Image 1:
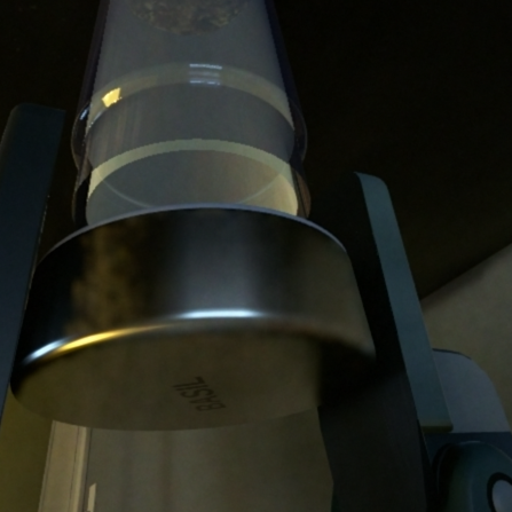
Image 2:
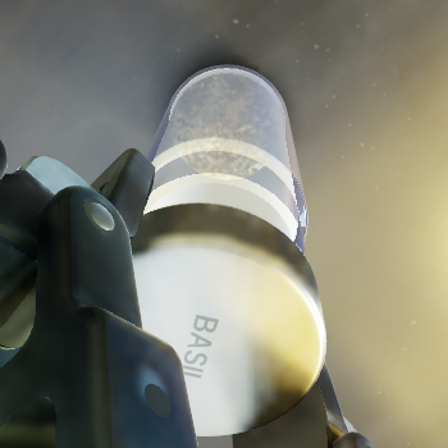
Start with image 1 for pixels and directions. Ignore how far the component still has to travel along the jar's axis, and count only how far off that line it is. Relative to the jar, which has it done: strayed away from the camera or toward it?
toward

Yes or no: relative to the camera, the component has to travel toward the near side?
No
